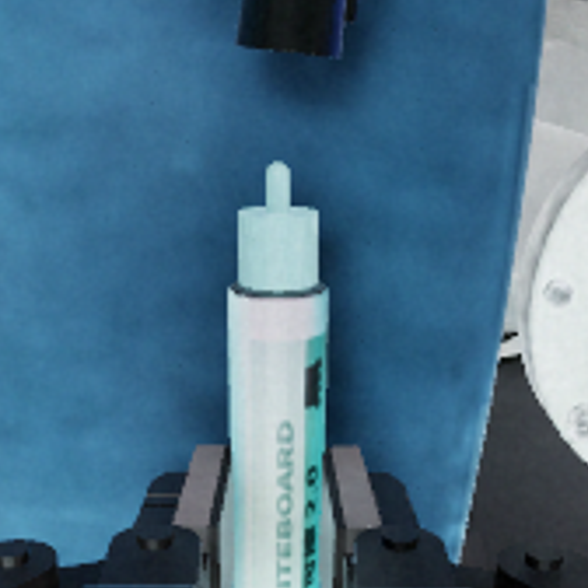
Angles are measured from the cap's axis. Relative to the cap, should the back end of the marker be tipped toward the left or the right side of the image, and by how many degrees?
Toward the left side, 7 degrees
